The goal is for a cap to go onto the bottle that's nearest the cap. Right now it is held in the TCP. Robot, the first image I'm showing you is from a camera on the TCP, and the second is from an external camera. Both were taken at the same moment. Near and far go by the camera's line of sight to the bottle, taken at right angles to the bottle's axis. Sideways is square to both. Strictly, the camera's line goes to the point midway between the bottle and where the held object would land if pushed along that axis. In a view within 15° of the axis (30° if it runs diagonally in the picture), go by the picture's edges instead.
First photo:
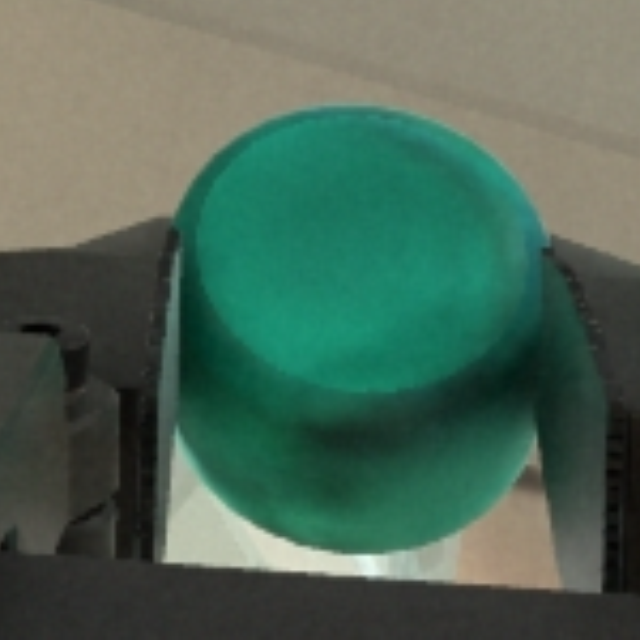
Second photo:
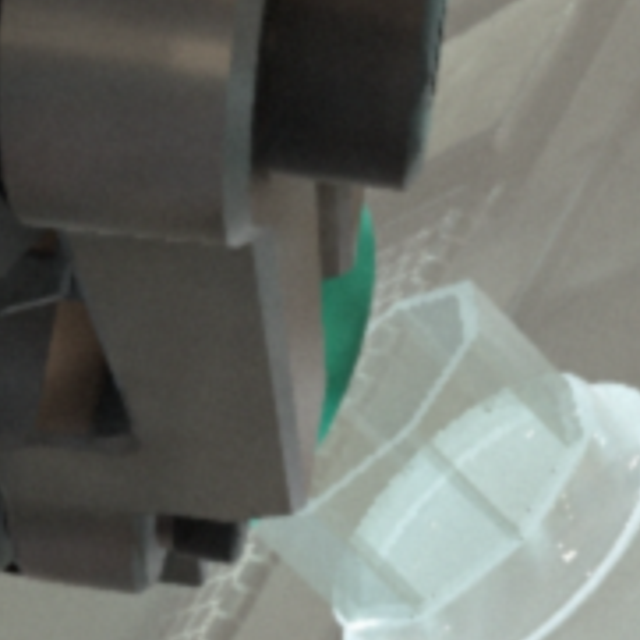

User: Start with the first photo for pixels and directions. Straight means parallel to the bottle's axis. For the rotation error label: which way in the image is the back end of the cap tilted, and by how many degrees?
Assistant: Left, 19°

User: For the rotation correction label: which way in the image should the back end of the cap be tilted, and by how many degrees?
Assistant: Right, 19°

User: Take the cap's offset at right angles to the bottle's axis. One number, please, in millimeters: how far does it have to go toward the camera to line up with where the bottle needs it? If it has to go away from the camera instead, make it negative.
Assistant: +1.4 mm

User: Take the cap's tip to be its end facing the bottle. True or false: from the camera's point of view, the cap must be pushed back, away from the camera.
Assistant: False

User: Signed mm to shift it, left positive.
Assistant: -3.3 mm

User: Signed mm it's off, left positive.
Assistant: 3.3 mm

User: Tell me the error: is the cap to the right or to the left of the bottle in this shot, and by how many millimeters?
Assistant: To the left, 3.3 millimeters
